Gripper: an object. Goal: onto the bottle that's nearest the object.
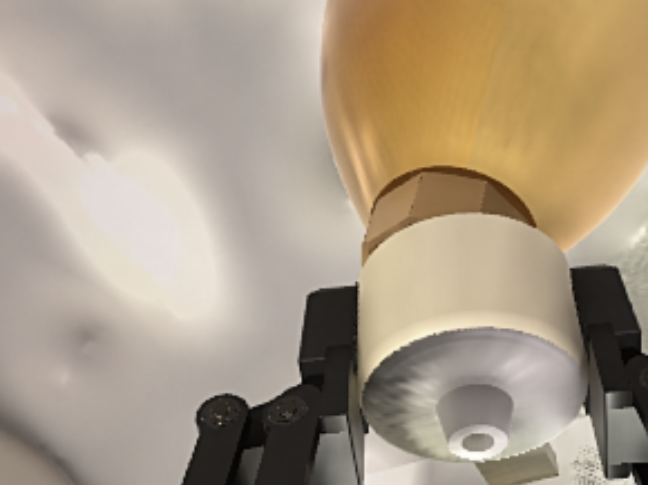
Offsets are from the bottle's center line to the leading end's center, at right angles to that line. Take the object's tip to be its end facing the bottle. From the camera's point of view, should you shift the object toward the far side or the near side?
The far side

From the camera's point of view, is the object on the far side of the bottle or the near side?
The near side

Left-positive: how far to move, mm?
4 mm

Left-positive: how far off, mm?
-4 mm

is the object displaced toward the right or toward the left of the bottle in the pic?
toward the right

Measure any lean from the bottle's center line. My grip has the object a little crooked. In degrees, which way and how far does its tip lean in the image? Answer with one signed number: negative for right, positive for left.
13°

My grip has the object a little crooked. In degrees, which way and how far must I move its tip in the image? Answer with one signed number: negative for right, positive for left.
-13°

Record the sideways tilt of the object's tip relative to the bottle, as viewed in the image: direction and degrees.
Left, 13°

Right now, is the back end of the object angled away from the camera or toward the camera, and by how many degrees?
Away from the camera, 2 degrees

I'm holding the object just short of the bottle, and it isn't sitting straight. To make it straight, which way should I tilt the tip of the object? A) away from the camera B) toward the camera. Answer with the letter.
A
